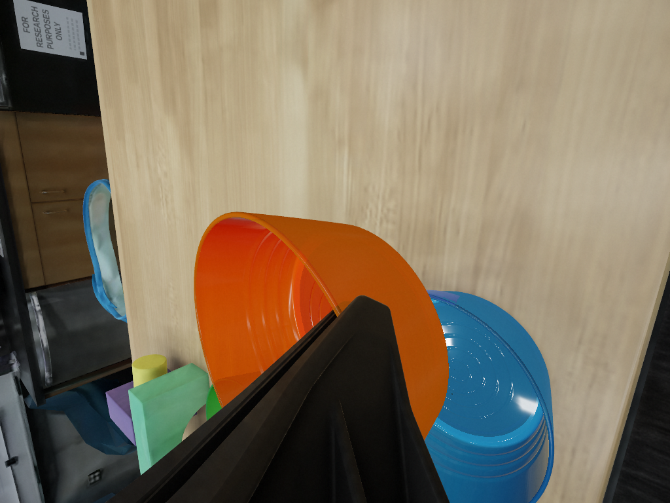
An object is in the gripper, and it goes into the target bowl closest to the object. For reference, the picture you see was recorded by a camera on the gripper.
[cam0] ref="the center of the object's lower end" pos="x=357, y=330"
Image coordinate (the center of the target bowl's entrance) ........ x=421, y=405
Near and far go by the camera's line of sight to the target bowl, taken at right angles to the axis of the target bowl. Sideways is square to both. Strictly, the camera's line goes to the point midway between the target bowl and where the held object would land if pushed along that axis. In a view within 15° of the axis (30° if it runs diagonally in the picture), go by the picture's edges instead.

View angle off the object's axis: 53 deg
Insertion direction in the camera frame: [0.66, -0.19, 0.73]
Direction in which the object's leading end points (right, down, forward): [0.75, -0.22, 0.62]
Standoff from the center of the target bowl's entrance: 31.7 mm
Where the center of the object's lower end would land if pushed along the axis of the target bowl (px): x=396, y=308

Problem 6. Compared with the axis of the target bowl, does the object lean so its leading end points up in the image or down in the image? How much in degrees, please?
Down, 4 deg

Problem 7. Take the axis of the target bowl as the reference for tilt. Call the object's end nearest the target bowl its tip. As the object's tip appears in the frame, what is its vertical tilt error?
Tip tilted down

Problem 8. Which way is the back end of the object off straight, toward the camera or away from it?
Away from the camera, by 8°.

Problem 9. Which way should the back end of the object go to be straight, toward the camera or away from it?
Toward the camera, by 8°.
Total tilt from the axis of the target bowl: 8 deg
